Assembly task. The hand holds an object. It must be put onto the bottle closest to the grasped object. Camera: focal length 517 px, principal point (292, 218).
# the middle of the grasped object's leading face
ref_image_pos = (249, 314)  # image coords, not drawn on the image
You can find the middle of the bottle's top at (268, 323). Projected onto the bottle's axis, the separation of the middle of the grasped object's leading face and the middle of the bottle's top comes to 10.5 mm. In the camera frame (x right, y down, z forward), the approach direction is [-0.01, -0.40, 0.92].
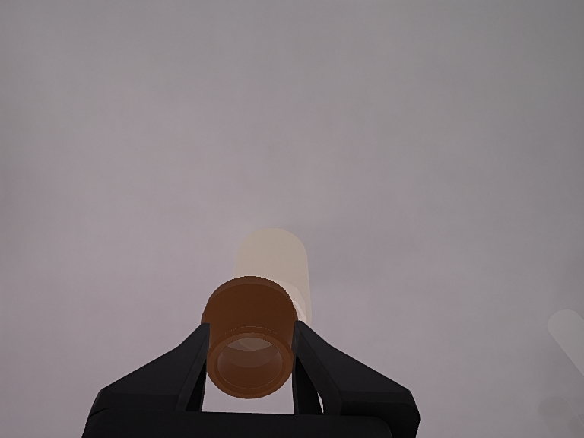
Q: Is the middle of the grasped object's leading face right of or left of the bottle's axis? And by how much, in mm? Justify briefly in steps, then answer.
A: Leading end at (249, 314), bottle at (268, 323)
Gap along the axis ≈ 10.5 mm
Pushed straight on, it lands at (251, 301)
Its miss has a component of 18.7 px left
Scale that way ≈ 2.19 px/mm
Offset = 18.7 / 2.19 = 8.5 mm
=> left, 8.5 mm
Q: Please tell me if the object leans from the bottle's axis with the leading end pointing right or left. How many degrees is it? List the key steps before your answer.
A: Leading end at (249, 314)
30 mm back along its center line: (250, 360)
If it were straight, that would be at (244, 359)
The difference has a component of 5.2 px right
At about 2.63 px/mm, that's 5.2 / 2.63 = 2.0 mm
Its tail end leans asin(2.0 / 30) = 4° that way, so its leading end points left
=> left, 4°
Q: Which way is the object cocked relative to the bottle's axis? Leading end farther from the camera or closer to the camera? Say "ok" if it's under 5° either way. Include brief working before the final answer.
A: If it were straight, the object would be seen about 34° from end-on
It's seen about 35° from end-on
Its tail end leans 35 - 34 = 1° farther from the camera, so its leading end points closer to the camera
=> ok
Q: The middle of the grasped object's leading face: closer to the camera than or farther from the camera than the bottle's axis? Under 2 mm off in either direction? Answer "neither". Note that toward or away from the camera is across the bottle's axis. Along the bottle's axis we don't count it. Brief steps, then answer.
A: Leading end at (249, 314), bottle at (268, 323)
Gap along the axis ≈ 10.5 mm
Pushed straight on, it lands at (251, 301)
Its miss has a component of 21.2 px closer to the camera
Scale that way ≈ 1.85 px/mm
Offset = 21.2 / 1.85 = 11.5 mm
=> closer
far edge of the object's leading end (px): (247, 350)
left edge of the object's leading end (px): (204, 313)
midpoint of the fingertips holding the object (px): (251, 335)
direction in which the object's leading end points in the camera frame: [-0.08, -0.41, 0.91]
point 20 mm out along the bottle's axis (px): (266, 351)
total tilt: 4°
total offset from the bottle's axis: 14.3 mm
